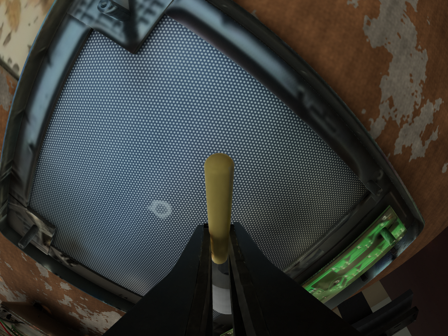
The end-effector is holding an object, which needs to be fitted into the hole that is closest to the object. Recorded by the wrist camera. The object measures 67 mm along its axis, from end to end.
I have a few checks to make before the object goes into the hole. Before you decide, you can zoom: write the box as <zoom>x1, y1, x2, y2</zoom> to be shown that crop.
<zoom>170, 220, 270, 320</zoom>
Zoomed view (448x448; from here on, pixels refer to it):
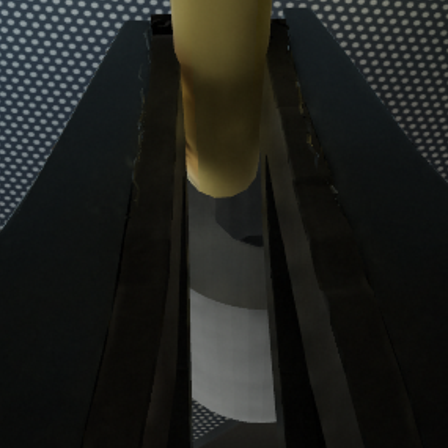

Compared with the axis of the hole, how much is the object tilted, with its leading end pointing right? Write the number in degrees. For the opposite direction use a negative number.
-1

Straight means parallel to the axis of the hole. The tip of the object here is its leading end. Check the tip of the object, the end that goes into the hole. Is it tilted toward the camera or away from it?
Away from it

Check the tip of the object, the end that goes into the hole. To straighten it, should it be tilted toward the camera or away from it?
Toward the camera
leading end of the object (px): [221, 170]
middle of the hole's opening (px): [264, 195]
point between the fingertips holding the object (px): [220, 64]
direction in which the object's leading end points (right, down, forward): [-0.01, 0.69, 0.72]
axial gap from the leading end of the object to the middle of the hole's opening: 6 mm
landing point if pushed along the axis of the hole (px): [222, 195]
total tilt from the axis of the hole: 8°
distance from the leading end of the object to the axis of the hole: 5 mm
